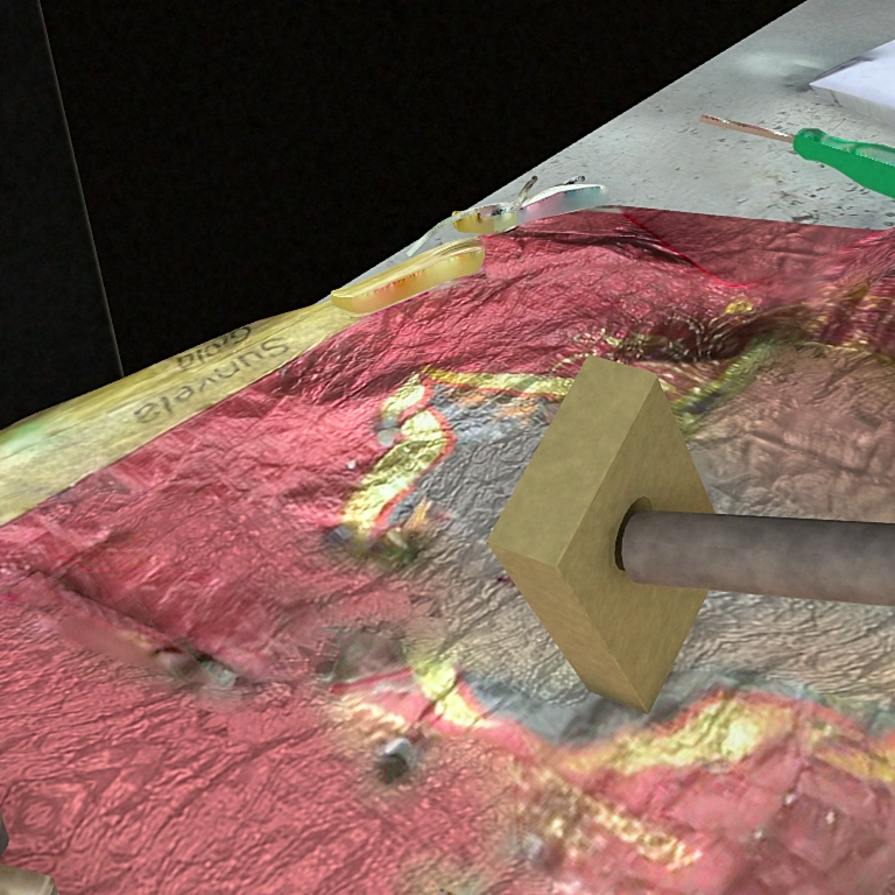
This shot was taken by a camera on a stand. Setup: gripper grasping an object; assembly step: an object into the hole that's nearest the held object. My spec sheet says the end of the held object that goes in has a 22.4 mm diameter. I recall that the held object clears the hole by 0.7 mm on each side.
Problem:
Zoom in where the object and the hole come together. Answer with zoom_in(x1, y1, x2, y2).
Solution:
zoom_in(495, 400, 895, 800)
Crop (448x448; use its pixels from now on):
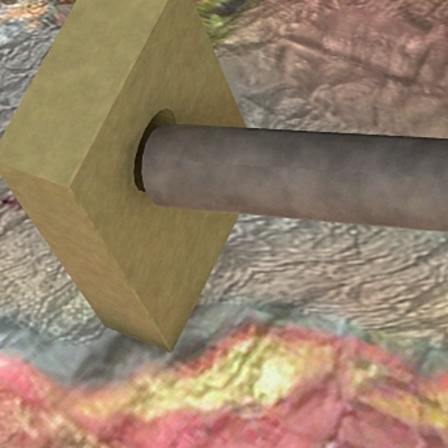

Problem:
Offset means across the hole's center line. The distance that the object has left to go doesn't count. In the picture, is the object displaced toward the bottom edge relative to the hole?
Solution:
Yes

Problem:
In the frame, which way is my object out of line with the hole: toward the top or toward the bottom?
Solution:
bottom

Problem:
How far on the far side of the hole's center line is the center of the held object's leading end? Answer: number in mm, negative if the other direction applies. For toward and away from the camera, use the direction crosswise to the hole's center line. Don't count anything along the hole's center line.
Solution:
-4.2

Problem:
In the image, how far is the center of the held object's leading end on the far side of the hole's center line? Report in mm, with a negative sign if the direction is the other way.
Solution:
-4.2

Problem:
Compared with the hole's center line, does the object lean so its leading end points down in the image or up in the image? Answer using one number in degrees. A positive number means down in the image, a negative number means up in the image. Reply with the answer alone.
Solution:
12

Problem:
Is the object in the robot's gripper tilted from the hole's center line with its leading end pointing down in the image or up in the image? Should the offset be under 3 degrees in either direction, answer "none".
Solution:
down

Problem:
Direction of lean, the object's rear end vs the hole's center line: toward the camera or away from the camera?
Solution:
toward

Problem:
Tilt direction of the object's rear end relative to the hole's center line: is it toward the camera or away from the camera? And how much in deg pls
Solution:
toward, 12 degrees

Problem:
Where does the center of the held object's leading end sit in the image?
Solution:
[165, 165]

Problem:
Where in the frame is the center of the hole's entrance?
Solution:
[155, 150]

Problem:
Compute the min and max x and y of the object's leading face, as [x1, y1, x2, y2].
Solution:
[141, 123, 188, 206]

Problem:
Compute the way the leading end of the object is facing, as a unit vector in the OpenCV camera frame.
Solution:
[-0.76, -0.02, 0.65]

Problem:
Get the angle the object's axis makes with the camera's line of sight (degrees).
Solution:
57 degrees

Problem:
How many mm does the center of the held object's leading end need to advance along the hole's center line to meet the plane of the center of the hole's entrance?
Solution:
5.9 mm

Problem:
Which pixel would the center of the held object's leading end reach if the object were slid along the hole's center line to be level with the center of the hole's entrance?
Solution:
[146, 158]
